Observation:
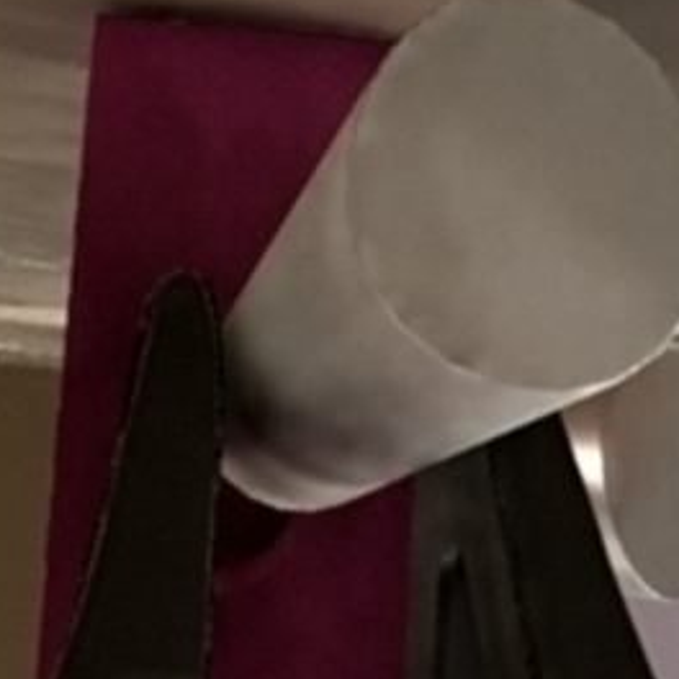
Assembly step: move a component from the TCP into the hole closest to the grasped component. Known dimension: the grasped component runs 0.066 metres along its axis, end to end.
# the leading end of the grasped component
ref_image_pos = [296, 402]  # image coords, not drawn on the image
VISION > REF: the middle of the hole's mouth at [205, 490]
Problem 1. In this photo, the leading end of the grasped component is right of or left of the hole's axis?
right
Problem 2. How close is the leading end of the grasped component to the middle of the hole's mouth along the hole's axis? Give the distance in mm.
Can't tell exactly from nearly end-on: roughly 6 to 22 mm. A side view would help.
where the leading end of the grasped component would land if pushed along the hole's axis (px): [292, 404]
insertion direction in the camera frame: [-0.05, 0.05, 1.00]
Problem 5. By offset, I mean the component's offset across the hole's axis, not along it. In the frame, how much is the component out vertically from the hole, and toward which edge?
8.8 mm, toward the top edge
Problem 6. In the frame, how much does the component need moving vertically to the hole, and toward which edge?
8.8 mm, toward the bottom edge
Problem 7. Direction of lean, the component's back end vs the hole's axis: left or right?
right
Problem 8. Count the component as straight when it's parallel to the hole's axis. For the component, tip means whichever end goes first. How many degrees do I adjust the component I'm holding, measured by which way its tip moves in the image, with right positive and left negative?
10°
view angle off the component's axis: 15°
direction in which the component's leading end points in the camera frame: [-0.23, 0.20, 0.95]
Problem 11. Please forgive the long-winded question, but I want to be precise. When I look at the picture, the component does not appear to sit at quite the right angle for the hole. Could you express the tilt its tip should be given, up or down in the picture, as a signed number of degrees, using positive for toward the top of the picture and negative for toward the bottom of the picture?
+9°
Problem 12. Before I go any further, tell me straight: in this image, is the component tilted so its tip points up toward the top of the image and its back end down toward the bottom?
No
